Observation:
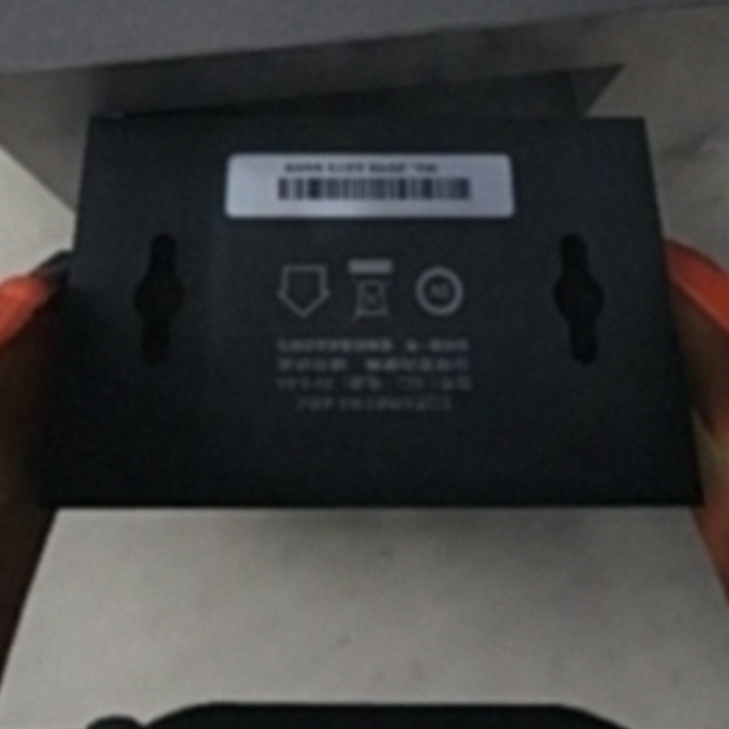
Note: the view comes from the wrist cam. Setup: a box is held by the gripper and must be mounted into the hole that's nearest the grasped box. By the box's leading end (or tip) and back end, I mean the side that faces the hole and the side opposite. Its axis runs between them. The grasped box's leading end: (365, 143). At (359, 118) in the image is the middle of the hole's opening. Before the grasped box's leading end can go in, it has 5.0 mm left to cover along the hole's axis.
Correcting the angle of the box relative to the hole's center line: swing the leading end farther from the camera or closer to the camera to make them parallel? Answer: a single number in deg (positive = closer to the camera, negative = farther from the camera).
+1
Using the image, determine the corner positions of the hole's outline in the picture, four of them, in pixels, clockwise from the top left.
(85, 117), (627, 63), (581, 119), (123, 167)
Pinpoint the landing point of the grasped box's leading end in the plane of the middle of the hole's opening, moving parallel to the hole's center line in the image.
(361, 114)
